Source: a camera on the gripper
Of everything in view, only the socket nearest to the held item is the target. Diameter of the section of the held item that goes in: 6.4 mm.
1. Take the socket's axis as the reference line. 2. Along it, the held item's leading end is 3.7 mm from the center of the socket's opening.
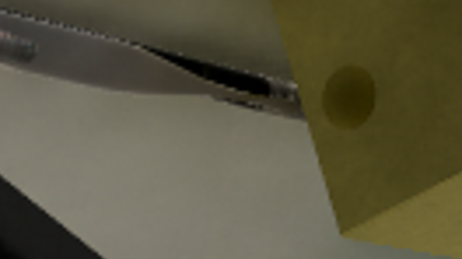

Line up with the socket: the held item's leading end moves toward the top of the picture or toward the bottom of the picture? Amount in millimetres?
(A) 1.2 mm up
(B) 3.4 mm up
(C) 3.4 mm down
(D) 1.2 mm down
B
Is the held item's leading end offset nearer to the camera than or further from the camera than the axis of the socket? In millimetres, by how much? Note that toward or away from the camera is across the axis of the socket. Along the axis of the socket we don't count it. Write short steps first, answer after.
Leading end at (298, 109), socket at (348, 97)
Gap along the axis ≈ 3.7 mm
Pushed straight in, it lands at (315, 114)
Its miss has a component of 28.3 px further from the camera
Scale that way ≈ 5.72 px/mm
Offset = 28.3 / 5.72 = 4.9 mm
So: 4.9 mm further
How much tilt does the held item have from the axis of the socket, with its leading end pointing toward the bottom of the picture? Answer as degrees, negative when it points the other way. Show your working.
Leading end at (298, 109)
50 mm back along its center line: (24, 44)
If it were straight, that would be at (19, 39)
The difference has a component of 4.2 px toward the bottom of the picture
At about 8.66 px/mm, that's 4.2 / 8.66 = 0.5 mm
Its tail end leans asin(0.5 / 50) = 1° that way, so its leading end points toward the top of the picture
So: -1
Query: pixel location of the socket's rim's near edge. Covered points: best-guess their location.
(375, 104)
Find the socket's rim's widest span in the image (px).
67
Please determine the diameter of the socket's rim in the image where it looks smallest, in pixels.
53
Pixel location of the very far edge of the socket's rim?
(323, 91)
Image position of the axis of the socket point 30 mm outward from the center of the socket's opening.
(196, 56)
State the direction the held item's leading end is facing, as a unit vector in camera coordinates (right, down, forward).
[0.74, 0.25, 0.62]
